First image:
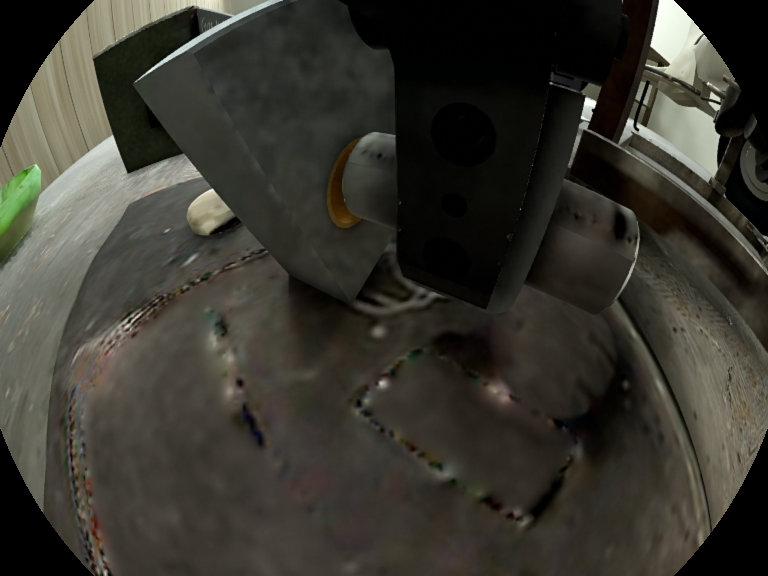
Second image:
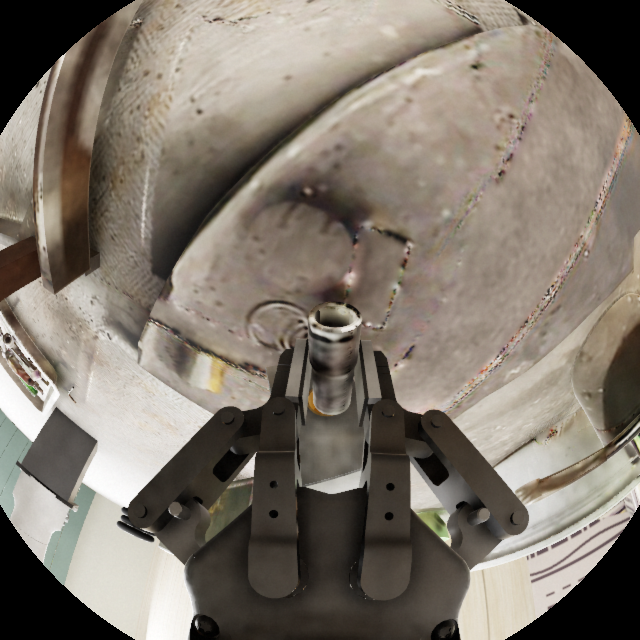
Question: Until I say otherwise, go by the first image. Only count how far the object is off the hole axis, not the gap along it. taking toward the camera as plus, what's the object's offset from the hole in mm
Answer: +5 mm

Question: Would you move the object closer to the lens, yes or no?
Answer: No

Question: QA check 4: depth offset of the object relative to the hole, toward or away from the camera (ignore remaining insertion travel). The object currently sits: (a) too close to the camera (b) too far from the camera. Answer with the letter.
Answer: a

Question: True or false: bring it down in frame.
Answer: True
